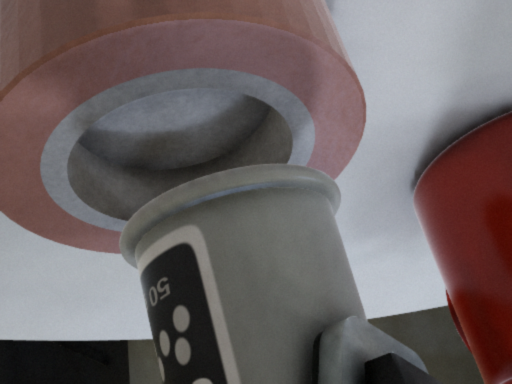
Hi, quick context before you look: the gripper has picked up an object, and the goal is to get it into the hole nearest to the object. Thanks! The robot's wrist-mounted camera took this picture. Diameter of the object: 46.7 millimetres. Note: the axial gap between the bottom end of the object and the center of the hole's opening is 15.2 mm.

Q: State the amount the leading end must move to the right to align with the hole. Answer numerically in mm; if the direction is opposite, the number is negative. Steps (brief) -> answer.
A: Leading end at (230, 216), hole at (184, 166)
Gap along the axis ≈ 15.2 mm
Pushed straight in, it lands at (216, 158)
Its miss has a component of 33.4 px to the right
Scale that way ≈ 4.49 px/mm
Offset = 33.4 / 4.49 = 7.4 mm
Answer: -7.4
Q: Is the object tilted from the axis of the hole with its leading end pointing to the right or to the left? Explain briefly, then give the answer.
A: Leading end at (230, 216)
30 mm back along its center line: (267, 358)
If it were straight, that would be at (262, 356)
The difference has a component of 5.5 px to the right
At about 5.37 px/mm, that's 5.5 / 5.37 = 1.0 mm
Its tail end leans asin(1.0 / 30) = 2° that way, so its leading end points to the left
Answer: Left
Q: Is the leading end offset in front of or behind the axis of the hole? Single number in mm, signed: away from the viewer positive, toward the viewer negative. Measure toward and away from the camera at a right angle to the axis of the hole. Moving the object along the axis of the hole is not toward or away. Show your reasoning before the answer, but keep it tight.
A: Leading end at (230, 216), hole at (184, 166)
Gap along the axis ≈ 15.2 mm
Pushed straight in, it lands at (216, 158)
Its miss has a component of 0.6 px toward the viewer
Scale that way ≈ 2.56 px/mm
Offset = 0.6 / 2.56 = 0.2 mm
Answer: -0.2
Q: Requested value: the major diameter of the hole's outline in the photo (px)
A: 228 px
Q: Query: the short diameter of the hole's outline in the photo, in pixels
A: 131 px
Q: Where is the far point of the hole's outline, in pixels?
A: (198, 219)
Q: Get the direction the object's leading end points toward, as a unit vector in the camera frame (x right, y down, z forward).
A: [-0.26, -0.87, 0.41]
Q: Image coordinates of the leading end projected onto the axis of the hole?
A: (195, 224)
